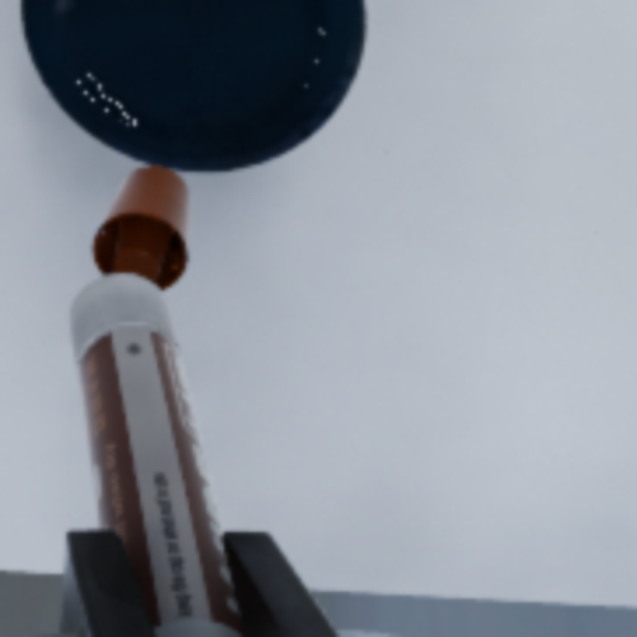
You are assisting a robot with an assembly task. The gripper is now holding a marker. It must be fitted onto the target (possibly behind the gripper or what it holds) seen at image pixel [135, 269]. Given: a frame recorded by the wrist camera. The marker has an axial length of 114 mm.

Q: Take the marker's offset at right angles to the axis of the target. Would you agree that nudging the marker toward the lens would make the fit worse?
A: Yes
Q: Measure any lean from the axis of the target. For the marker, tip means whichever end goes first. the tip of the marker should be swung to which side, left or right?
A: right
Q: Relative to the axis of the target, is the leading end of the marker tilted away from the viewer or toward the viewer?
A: Away
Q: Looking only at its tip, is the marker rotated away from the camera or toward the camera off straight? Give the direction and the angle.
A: Away from the camera, 6°
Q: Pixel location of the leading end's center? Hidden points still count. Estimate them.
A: (119, 315)
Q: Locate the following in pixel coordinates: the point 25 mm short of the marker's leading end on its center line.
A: (136, 400)
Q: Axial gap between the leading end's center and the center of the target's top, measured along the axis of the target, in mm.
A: 20.0 mm
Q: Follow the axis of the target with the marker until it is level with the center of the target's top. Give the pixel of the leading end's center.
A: (136, 255)
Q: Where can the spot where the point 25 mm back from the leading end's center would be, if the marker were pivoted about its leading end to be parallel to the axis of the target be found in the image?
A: (94, 404)
